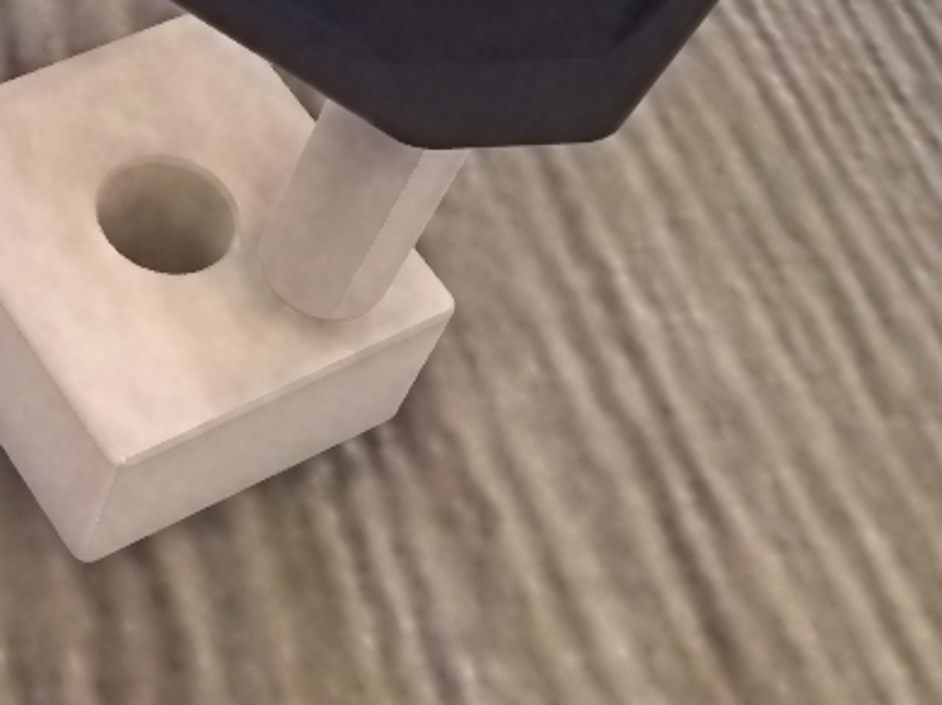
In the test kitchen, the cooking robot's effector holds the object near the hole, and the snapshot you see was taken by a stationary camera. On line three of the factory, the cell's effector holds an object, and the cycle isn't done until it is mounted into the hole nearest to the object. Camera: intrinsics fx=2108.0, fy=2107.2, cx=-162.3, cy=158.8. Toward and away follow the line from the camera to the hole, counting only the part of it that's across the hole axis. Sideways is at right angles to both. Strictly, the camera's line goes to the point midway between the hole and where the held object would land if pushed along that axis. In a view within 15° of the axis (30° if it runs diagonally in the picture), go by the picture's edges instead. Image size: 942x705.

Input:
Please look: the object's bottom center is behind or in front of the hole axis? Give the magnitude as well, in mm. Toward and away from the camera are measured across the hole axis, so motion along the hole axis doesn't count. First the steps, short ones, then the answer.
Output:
Bottom at (321,267), hole at (168,210)
Gap along the axis ≈ 3.2 mm
Pushed straight in, it lands at (309,294)
Its miss has a component of 25.1 px toward the viewer
Scale that way ≈ 11.63 px/mm
Offset = 25.1 / 11.63 = 2.2 mm
So: 2.2 mm in front
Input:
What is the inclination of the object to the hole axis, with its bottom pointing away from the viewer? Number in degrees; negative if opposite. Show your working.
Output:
Bottom at (321,267)
10 mm back along its center line: (365,183)
If it were straight, that would be at (362,179)
The difference has a component of 2.8 px toward the viewer
At about 12.24 px/mm, that's 2.8 / 12.24 = 0.2 mm
Its tail end leans asin(0.2 / 10) = 1° that way, so its bottom points away from the viewer
So: 1
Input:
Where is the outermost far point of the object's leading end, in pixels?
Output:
(340,218)
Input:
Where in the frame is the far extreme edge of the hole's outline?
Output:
(190,160)
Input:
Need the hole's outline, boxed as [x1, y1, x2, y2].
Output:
[98, 154, 238, 269]
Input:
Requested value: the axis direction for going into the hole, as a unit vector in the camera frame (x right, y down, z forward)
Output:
[-0.08, 0.60, 0.80]
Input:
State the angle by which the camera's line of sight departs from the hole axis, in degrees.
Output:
38
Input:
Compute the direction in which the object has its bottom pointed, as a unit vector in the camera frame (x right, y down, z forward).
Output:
[-0.09, 0.57, 0.82]
